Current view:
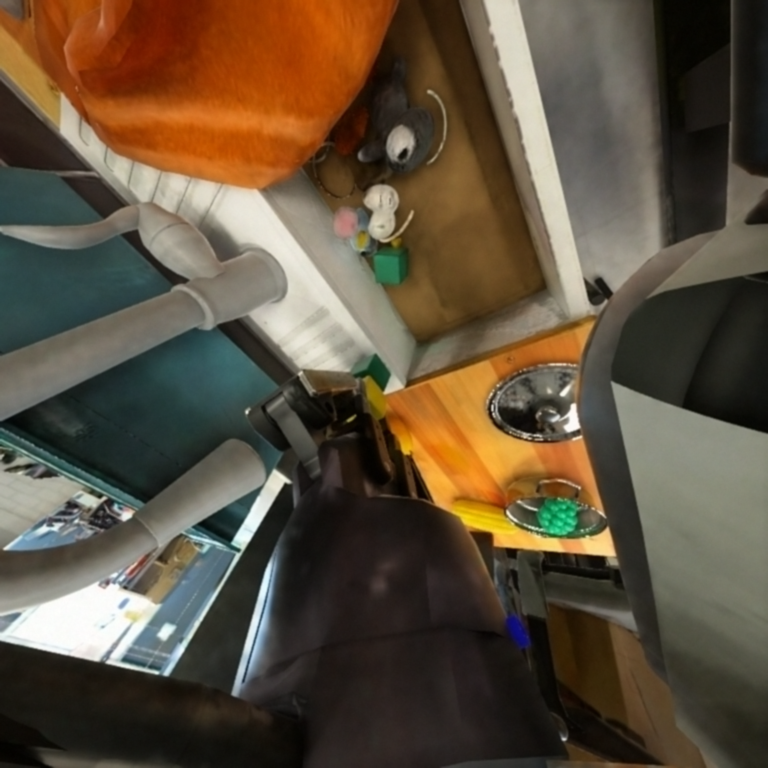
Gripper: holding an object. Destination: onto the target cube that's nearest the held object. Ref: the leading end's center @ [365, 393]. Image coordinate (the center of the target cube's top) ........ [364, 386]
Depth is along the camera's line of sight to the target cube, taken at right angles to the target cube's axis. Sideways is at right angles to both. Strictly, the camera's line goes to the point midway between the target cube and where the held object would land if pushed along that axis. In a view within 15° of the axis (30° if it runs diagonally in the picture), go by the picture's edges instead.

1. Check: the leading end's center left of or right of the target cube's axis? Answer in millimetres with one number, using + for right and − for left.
4.6

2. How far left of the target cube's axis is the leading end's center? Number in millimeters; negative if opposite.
-4.6

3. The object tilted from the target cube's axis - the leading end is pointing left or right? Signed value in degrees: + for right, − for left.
-7

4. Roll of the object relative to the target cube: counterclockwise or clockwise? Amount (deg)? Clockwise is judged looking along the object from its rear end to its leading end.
1° counterclockwise

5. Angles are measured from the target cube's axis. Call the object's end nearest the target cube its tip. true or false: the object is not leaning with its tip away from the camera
false

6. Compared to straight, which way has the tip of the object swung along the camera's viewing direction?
Away from the camera

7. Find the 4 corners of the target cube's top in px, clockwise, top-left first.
[343, 379], [366, 369], [384, 393], [361, 400]

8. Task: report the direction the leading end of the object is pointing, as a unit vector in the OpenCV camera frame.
[0.08, -0.52, 0.85]

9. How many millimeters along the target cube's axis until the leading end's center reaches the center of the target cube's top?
10.8 mm

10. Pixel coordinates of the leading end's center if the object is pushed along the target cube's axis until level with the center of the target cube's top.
[369, 386]
